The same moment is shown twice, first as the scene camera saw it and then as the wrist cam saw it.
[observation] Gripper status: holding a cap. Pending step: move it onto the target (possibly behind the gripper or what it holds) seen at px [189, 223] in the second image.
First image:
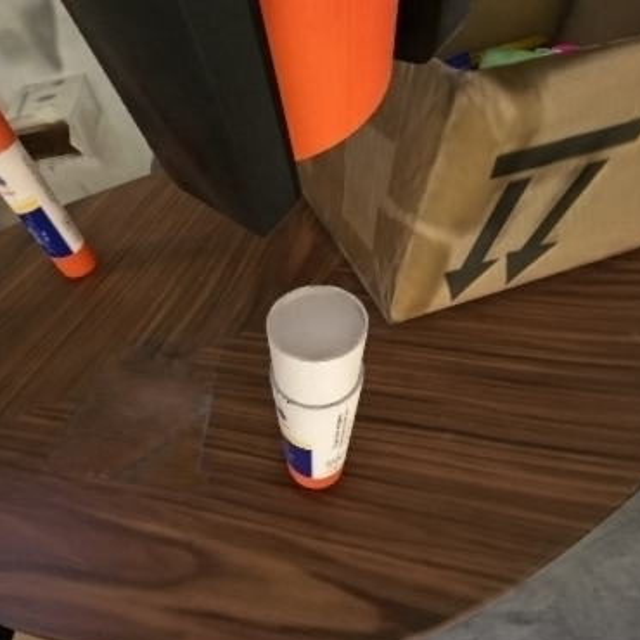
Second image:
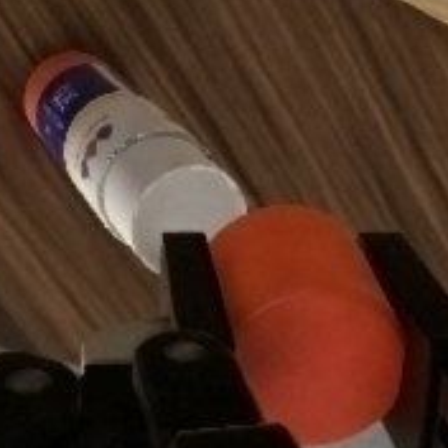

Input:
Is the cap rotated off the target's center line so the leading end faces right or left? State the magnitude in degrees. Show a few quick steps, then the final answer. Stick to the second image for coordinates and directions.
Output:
Leading end at [278, 280]
20 mm back along its center line: [305, 351]
If it were straight, that would be at [337, 338]
The difference has a component of 29.6 px left
At about 6.59 px/mm, that's 29.6 / 6.59 = 4.5 mm
Its back end leans asin(4.5 / 20) = 13° that way, so its leading end points right
Answer: Right, 13°
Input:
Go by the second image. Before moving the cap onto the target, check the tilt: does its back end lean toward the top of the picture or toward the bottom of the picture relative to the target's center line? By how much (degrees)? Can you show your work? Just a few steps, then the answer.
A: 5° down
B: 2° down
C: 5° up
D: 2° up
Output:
Leading end at [278, 280]
20 mm back along its center line: [305, 351]
If it were straight, that would be at [337, 338]
The difference has a component of 11.4 px toward the bottom of the picture
At about 6.34 px/mm, that's 11.4 / 6.34 = 1.8 mm
Its back end leans asin(1.8 / 20) = 5° that way, so its leading end points toward the top of the picture
Answer: A
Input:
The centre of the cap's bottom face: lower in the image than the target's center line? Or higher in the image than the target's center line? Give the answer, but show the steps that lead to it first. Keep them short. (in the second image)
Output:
Leading end at [278, 280], target at [189, 223]
Gap along the axis ≈ 40.4 mm
Pushed straight on, it lands at [191, 194]
Its miss has a component of 28.3 px toward the top of the picture
Scale that way ≈ 4.82 px/mm
Offset = 28.3 / 4.82 = 5.9 mm
Answer: Higher
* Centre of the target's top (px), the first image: [316, 321]
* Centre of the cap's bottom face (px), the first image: [287, 87]
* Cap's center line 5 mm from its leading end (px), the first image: [280, 39]
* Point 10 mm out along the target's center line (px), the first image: [316, 287]
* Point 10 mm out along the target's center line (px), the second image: [207, 242]
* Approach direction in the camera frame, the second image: [-0.25, -0.33, 0.91]
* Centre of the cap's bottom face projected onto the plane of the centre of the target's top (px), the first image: [299, 308]
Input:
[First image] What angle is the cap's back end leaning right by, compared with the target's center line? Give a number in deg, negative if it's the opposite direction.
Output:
-5
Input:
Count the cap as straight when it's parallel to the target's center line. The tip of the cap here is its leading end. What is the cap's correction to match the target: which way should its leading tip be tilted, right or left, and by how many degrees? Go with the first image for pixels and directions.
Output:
Left, 5 degrees
